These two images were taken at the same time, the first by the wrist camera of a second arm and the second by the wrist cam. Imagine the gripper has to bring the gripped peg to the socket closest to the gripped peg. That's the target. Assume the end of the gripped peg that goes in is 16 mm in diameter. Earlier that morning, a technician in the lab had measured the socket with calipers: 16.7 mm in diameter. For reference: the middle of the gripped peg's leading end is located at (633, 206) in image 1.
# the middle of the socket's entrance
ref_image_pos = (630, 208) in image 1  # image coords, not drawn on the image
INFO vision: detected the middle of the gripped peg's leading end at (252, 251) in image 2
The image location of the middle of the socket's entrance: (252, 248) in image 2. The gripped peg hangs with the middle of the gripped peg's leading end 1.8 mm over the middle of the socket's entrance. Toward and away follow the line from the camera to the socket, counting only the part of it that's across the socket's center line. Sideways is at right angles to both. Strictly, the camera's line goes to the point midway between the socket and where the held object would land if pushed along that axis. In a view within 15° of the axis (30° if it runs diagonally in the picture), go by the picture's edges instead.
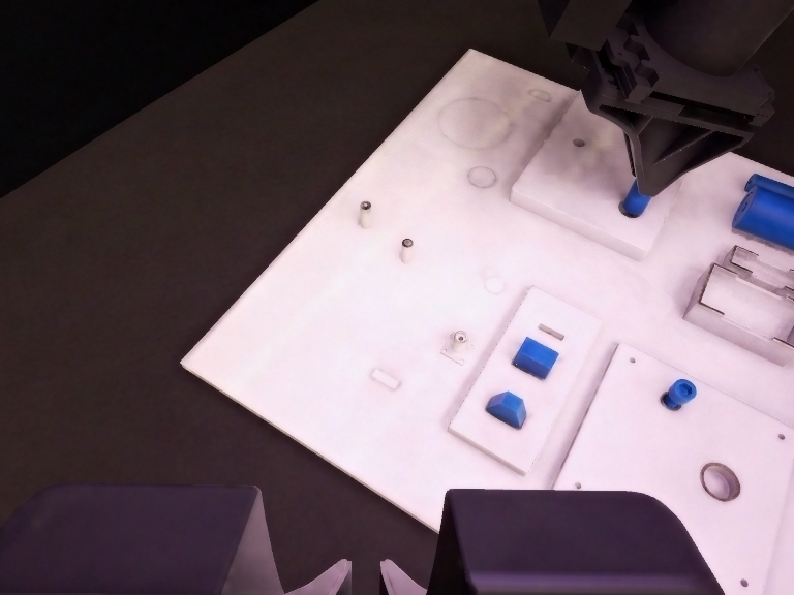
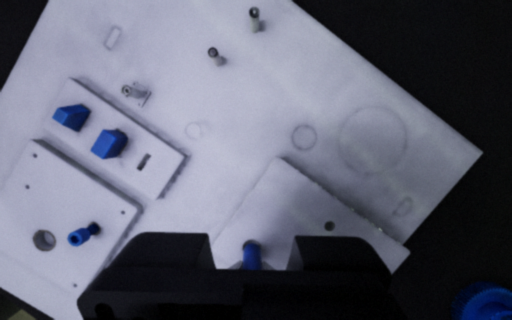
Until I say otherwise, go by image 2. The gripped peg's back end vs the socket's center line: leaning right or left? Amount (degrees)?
0°
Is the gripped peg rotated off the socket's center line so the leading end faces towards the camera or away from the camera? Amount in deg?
0°
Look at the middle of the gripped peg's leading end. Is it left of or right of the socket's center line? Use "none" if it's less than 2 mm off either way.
none
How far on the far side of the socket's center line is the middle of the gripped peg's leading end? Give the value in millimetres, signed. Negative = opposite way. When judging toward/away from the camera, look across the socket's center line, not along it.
1.6
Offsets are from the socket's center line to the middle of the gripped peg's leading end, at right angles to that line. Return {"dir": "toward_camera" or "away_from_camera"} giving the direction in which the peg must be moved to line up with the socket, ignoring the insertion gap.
{"dir": "toward_camera"}
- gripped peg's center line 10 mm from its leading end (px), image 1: (638, 197)
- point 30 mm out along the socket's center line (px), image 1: (647, 179)
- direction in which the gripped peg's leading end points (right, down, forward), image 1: [-0.04, 0.54, 0.84]
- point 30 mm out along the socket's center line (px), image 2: (250, 272)
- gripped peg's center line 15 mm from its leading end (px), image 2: (252, 262)
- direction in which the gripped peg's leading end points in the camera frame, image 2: [0.00, -0.13, 0.99]
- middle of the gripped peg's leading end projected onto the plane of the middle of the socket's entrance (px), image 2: (252, 250)
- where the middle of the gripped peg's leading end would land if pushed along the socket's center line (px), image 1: (632, 208)
